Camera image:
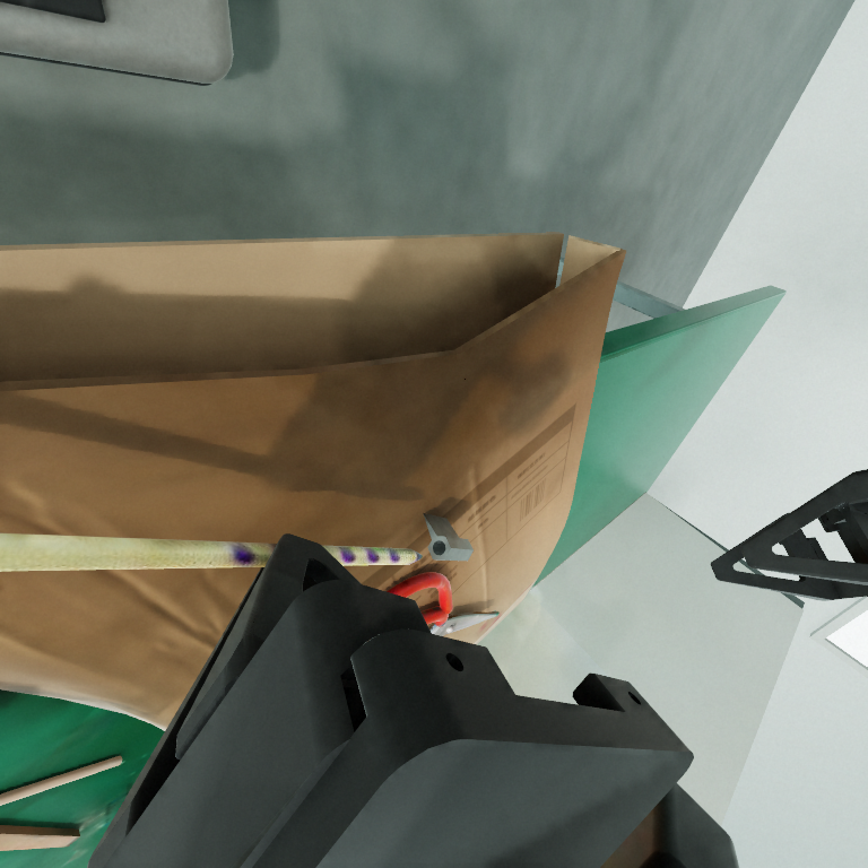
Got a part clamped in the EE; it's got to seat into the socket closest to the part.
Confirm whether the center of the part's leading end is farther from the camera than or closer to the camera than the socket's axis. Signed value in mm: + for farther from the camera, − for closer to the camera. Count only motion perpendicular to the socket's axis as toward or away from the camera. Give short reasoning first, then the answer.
Leading end at (421, 556), socket at (439, 547)
Gap along the axis ≈ 28.3 mm
Pushed straight in, it lands at (446, 557)
Its miss has a component of 7.6 px closer to the camera
Scale that way ≈ 1.63 px/mm
Offset = 7.6 / 1.63 = 4.7 mm
Final answer: -4.7

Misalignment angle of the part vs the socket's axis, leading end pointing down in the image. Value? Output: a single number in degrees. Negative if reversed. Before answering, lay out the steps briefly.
Leading end at (421, 556)
50 mm back along its center line: (353, 555)
If it were straight, that would be at (359, 553)
The difference has a component of 2.5 px down in the image
At about 2.67 px/mm, that's 2.5 / 2.67 = 0.9 mm
Its tail end leans asin(0.9 / 50) = 1° that way, so its leading end points up in the image
Final answer: -1

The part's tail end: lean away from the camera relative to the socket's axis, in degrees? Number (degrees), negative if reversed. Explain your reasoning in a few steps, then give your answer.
If it were straight, the part would be seen about 29° from end-on
It's seen about 32° from end-on
Its tail end leans 32 - 29 = 3° farther from the camera, so its leading end points closer to the camera
Final answer: 3

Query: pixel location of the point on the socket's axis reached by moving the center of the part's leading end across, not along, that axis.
(413, 545)

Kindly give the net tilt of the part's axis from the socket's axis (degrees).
3
